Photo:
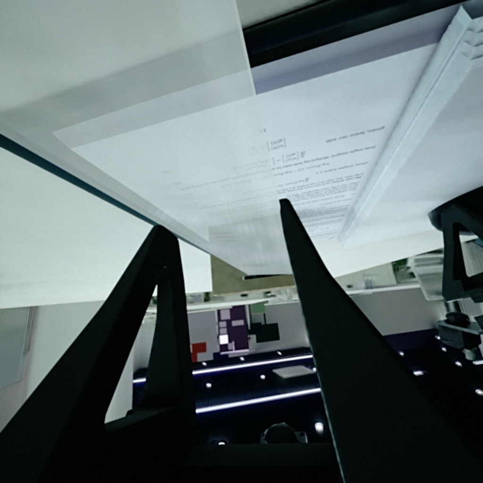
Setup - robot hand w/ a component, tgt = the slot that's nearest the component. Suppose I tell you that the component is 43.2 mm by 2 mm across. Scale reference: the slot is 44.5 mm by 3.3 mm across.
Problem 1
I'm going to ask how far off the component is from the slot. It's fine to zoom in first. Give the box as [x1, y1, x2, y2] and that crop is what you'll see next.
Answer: [190, 200, 320, 330]
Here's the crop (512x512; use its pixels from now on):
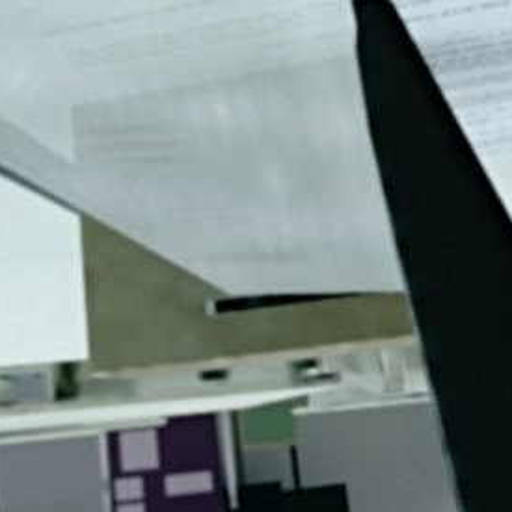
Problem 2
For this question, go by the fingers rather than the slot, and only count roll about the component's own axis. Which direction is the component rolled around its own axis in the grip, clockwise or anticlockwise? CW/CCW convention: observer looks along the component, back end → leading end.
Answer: Clockwise
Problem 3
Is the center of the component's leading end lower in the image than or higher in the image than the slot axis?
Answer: Higher
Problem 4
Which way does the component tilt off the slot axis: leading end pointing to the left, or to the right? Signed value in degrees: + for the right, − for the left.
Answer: -1.2
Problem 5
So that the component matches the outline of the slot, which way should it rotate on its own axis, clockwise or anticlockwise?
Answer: Anticlockwise
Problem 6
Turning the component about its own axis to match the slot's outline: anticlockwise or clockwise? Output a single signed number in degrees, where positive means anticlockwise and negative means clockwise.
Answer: 6.2
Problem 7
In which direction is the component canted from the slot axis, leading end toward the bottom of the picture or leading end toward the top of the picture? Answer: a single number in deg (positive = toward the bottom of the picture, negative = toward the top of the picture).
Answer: 0.1
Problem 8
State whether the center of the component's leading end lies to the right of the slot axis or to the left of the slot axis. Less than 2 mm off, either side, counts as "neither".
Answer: Right
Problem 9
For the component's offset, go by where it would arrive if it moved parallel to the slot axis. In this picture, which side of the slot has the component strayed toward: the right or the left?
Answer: It has strayed toward the right.
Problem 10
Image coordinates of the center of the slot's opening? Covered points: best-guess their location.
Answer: [303, 295]
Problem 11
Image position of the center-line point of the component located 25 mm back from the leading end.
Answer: [305, 274]
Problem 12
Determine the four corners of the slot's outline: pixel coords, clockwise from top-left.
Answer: [213, 300], [394, 276], [396, 290], [215, 313]
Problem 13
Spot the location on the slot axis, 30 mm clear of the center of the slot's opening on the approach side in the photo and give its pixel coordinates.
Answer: [281, 279]
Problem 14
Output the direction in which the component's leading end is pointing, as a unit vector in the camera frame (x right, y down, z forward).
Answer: [0.23, 0.25, 0.94]
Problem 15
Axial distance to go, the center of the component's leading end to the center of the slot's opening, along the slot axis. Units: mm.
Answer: Can't tell exactly from nearly end-on: roughly 0 to 17 mm. A side view would settle it.
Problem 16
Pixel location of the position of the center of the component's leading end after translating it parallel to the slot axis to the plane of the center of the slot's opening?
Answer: [320, 289]
